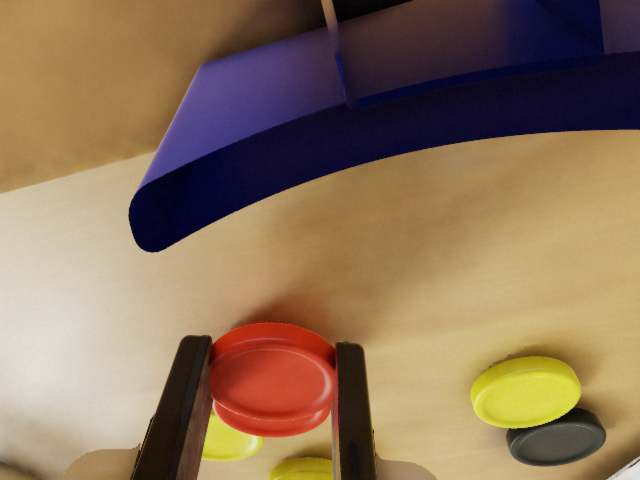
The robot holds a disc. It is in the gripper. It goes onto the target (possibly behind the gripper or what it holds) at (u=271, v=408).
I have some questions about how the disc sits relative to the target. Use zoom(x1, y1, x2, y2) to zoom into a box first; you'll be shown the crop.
zoom(120, 120, 480, 480)
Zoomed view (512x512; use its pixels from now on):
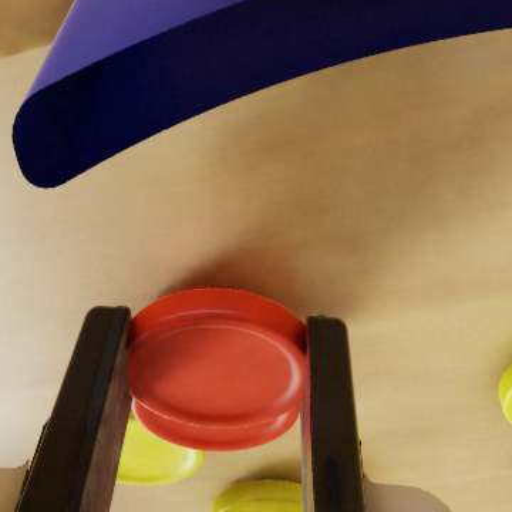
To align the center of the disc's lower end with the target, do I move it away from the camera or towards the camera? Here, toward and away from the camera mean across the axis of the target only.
Away
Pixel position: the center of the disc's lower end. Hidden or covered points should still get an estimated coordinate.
(219, 348)
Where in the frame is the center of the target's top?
(215, 410)
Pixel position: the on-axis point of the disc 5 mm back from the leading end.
(217, 374)
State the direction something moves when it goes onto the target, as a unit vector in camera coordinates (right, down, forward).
[0.00, -0.64, 0.77]
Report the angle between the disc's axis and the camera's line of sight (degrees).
54
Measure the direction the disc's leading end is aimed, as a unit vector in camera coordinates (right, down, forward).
[0.00, -0.64, 0.77]
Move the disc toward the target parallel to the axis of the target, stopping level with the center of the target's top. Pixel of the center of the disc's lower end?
(219, 346)
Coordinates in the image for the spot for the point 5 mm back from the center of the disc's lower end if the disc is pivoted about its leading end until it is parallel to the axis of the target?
(217, 374)
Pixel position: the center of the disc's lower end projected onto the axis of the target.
(215, 411)
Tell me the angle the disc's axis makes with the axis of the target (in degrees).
0
